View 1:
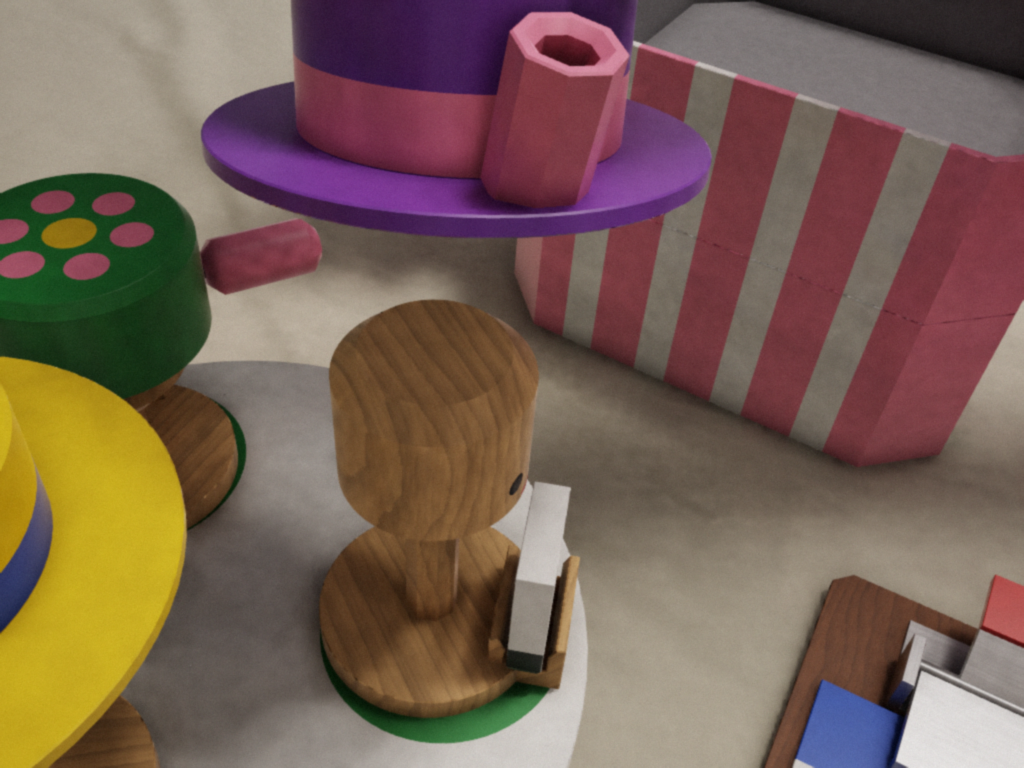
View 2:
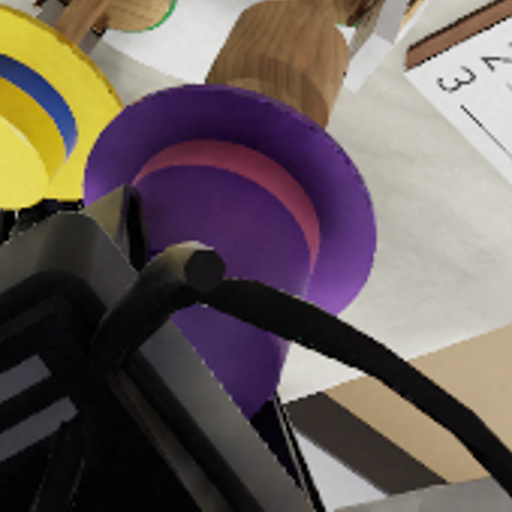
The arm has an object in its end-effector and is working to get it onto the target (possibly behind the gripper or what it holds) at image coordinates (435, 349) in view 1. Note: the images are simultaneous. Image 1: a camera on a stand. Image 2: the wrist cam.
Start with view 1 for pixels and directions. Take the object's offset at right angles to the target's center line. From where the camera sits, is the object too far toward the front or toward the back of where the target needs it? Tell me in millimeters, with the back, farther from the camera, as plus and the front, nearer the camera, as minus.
+3.3 mm
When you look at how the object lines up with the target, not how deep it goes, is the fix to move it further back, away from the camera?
No
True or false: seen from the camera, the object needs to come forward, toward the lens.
True
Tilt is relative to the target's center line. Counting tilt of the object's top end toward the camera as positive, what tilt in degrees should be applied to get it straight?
14°
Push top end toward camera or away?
toward
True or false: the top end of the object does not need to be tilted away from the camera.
True
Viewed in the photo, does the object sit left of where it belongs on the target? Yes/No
No
